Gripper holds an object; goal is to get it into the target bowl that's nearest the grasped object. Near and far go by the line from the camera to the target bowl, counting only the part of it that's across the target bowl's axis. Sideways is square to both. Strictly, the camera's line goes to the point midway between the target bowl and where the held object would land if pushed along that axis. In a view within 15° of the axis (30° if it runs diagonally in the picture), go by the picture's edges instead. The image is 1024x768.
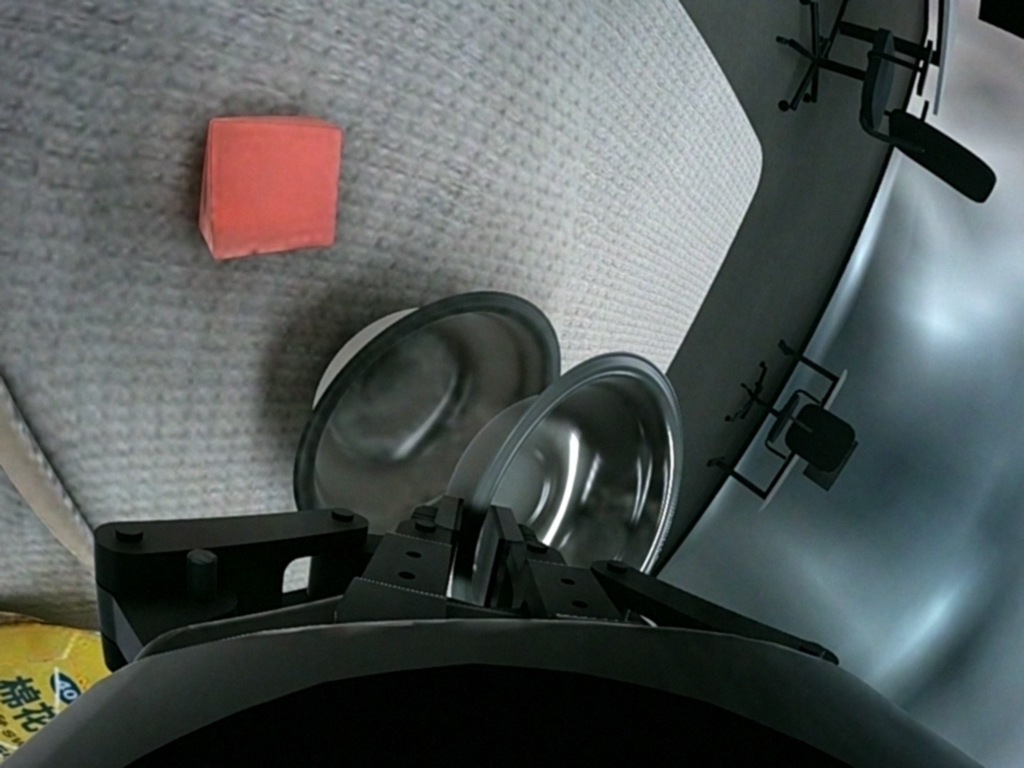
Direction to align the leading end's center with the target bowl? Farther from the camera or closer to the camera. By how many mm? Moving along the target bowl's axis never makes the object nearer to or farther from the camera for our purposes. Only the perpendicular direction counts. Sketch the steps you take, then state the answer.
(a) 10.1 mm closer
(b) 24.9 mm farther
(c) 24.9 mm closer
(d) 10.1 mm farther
Leading end at (514, 492), target bowl at (445, 442)
Gap along the axis ≈ 26.4 mm
Pushed straight in, it lands at (476, 456)
Its miss has a component of 31.9 px farther from the camera
Scale that way ≈ 1.28 px/mm
Offset = 31.9 / 1.28 = 24.9 mm
=> c
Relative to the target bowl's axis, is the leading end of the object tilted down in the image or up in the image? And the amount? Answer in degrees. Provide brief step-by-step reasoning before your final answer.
Leading end at (514, 492)
30 mm back along its center line: (567, 517)
If it were straight, that would be at (562, 537)
The difference has a component of 17.3 px up in the image
At about 2.52 px/mm, that's 17.3 / 2.52 = 6.9 mm
Its rear end leans asin(6.9 / 30) = 13° that way, so its leading end points down in the image
=> down, 13 degrees
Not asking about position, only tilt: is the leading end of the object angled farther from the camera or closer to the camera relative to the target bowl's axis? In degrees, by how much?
farther, 16 degrees
